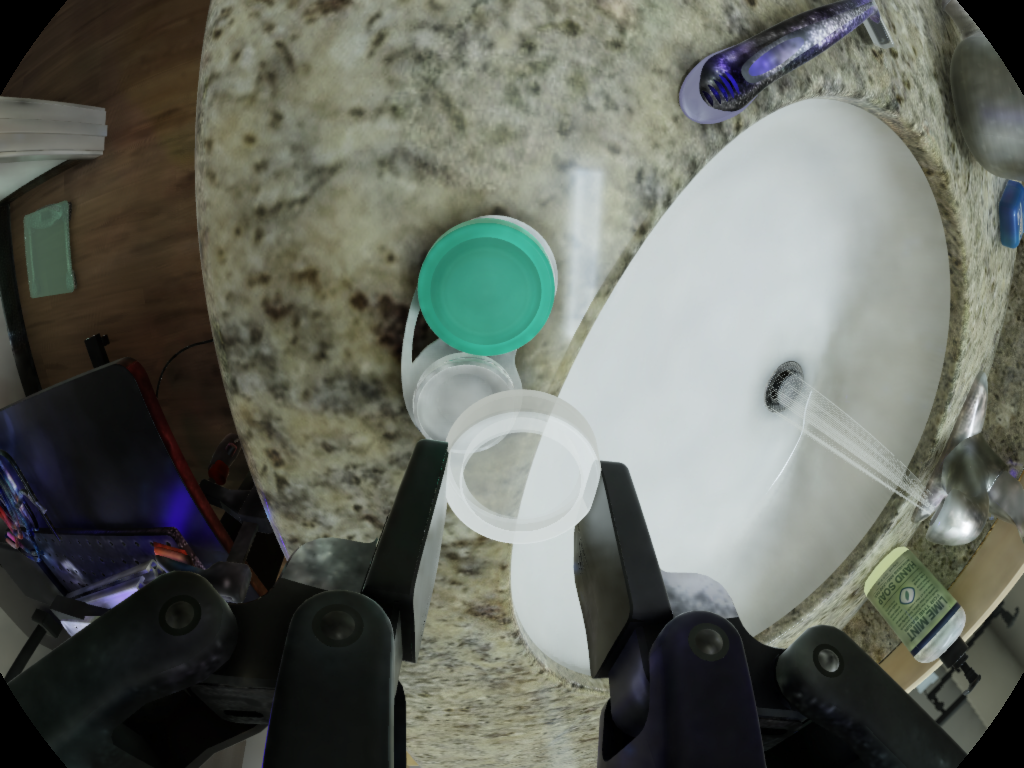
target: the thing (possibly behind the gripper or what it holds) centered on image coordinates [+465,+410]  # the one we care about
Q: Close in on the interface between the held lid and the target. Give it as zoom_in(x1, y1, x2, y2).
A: zoom_in(330, 270, 620, 560)
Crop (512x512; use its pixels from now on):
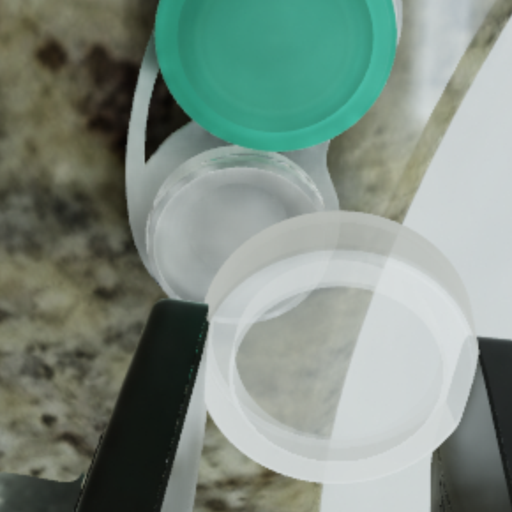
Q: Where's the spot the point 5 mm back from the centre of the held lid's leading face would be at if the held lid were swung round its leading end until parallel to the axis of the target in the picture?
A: (344, 365)
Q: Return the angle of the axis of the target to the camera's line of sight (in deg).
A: 28
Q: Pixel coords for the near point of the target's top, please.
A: (221, 161)
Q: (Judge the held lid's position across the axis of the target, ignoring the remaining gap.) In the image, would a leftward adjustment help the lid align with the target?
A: Yes
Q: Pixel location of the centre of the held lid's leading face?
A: (337, 339)
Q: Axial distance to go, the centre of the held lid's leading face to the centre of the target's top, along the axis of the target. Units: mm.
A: 24.5 mm
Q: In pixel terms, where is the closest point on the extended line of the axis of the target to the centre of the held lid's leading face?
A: (250, 348)
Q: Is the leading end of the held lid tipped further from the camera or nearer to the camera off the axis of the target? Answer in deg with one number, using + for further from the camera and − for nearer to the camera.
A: 7
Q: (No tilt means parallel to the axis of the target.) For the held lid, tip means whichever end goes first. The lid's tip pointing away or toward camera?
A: away
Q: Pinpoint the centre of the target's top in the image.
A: (239, 247)
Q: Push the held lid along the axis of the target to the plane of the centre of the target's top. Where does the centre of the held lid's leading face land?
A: (309, 241)
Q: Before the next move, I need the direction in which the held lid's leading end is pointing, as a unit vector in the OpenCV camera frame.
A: [0.00, -0.32, 0.95]
